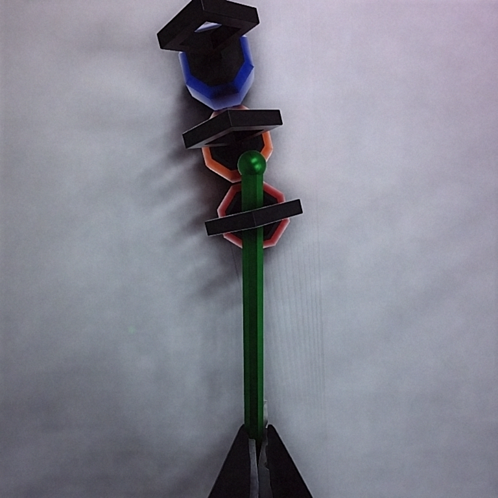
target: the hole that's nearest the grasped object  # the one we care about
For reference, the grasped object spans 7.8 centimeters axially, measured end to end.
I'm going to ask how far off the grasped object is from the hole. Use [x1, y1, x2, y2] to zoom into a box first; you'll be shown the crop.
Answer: [80, 60, 360, 340]
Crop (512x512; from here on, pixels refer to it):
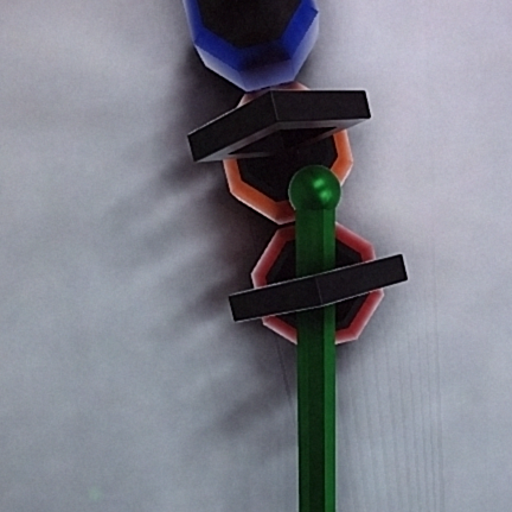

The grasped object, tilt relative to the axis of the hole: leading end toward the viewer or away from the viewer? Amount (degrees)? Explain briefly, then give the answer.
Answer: If it were straight, the grasped object would be seen about 82° from end-on
It's seen about 87° from end-on
Its tail end leans 87 - 82 = 5° away from the viewer, so its leading end points toward the viewer
So: 5° toward

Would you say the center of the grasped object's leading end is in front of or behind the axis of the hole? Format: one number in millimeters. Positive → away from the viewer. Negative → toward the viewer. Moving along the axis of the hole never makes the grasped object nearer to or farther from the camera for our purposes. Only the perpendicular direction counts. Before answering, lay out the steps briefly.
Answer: Leading end at [314, 164], hole at [282, 140]
Gap along the axis ≈ 3.6 mm
Pushed straight in, it lands at [306, 128]
Its miss has a component of 4.9 px toward the viewer
Scale that way ≈ 1.83 px/mm
Offset = 4.9 / 1.83 = 2.7 mm
So: -2.7

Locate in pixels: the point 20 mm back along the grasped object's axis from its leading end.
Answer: [316, 359]

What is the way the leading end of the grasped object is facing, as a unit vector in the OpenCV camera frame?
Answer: [-0.01, -0.98, -0.19]

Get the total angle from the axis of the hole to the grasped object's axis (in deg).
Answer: 14
